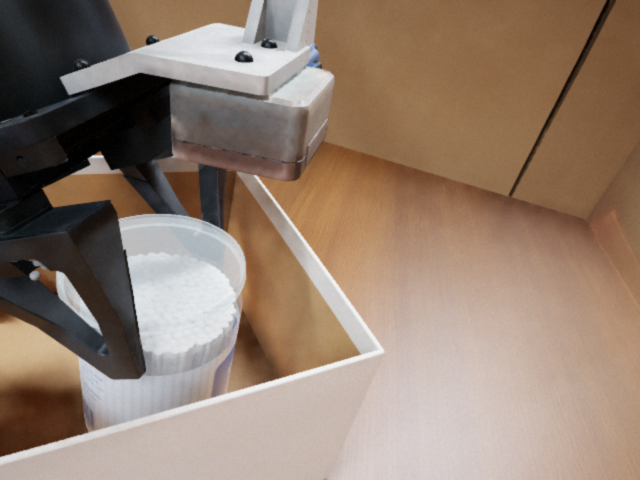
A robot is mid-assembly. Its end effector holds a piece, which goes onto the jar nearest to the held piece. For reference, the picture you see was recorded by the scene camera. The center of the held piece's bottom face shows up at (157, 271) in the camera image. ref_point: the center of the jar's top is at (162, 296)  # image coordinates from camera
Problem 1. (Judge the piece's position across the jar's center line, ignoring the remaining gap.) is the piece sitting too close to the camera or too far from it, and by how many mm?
too far from the camera, 1.4 mm
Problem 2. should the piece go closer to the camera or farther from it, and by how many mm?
closer to the camera, 1.4 mm
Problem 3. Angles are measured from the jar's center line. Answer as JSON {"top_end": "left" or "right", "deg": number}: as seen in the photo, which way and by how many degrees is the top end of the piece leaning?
{"top_end": "left", "deg": 4}
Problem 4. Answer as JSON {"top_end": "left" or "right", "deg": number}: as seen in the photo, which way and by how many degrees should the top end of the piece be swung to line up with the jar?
{"top_end": "right", "deg": 4}
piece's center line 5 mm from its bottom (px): (156, 262)
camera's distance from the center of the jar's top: 23.2 cm
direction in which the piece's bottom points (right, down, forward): [-0.15, 0.82, 0.56]
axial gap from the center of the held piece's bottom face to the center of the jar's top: 14.6 mm
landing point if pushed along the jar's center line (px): (156, 294)
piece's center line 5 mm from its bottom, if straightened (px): (157, 262)
